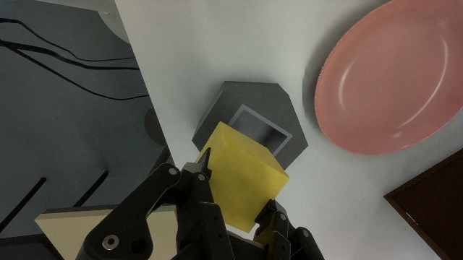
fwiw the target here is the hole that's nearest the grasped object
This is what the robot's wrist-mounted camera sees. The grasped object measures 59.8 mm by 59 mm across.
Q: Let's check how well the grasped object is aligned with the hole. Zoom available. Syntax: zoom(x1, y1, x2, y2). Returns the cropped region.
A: zoom(160, 70, 340, 250)
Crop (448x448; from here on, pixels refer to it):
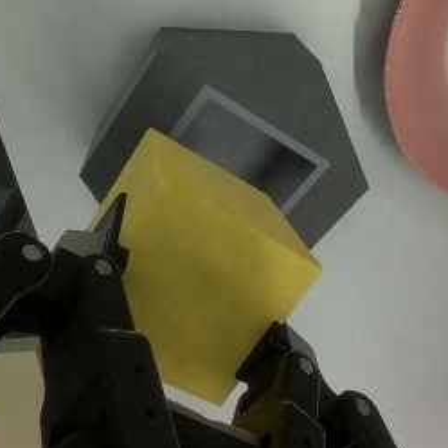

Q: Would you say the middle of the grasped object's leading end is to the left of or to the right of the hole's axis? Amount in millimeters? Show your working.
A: Leading end at (173, 219), hole at (225, 182)
Gap along the axis ≈ 36.0 mm
Pushed straight in, it lands at (174, 177)
Its miss has a component of 50.4 px left
Scale that way ≈ 2.03 px/mm
Offset = 50.4 / 2.03 = 24.8 mm
=> 24.8 mm left

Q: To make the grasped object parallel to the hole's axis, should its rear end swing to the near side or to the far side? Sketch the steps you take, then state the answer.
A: If it were straight, the grasped object would be seen about 35° from end-on
It's seen about 25° from end-on
Its rear end leans 35 - 25 = 10° to the near side, so its leading end points to the far side
=> Far side

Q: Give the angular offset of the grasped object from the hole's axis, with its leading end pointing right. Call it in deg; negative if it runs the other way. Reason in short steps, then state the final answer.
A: Leading end at (173, 219)
50 mm back along its center line: (188, 282)
If it were straight, that would be at (172, 305)
The difference has a component of 18.1 px right
At about 3.03 px/mm, that's 18.1 / 3.03 = 6.0 mm
Its rear end leans asin(6.0 / 50) = 7° that way, so its leading end points left
=> -7

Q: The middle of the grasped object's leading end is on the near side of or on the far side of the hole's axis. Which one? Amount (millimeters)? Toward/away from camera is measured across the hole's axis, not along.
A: 5.1 mm to the near side

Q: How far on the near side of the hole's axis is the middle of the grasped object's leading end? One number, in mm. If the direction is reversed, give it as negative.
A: 5.1
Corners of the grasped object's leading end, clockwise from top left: (149, 126), (268, 195), (195, 301), (77, 243)
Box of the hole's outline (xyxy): [135, 97, 318, 254]
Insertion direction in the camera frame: [0.00, -0.44, 0.90]
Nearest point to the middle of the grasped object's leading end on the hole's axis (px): (232, 224)
